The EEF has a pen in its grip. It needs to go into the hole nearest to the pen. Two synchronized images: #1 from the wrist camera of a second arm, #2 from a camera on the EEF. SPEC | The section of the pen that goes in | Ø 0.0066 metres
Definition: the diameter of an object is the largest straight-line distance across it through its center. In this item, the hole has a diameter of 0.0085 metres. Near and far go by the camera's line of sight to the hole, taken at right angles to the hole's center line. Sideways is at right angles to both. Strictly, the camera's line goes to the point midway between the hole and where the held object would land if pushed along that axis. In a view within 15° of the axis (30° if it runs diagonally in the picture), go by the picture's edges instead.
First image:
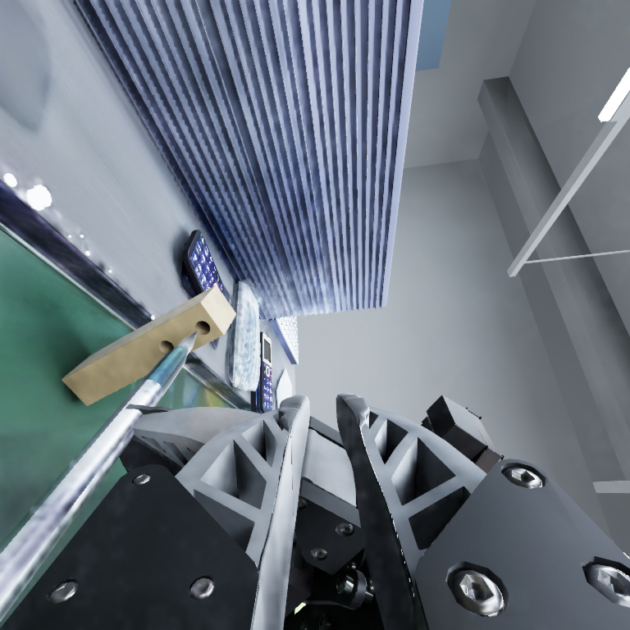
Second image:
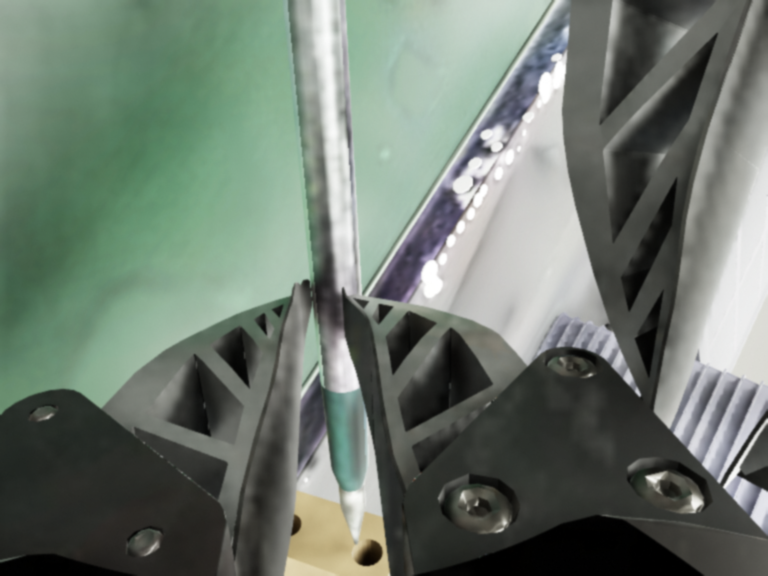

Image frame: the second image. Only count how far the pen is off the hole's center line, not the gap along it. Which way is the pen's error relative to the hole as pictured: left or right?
Left
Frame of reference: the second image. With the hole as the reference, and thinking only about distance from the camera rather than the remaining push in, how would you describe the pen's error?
Further from the camera than the target
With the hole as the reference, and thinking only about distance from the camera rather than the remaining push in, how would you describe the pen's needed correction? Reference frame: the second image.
Closer to the camera
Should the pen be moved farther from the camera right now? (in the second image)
No
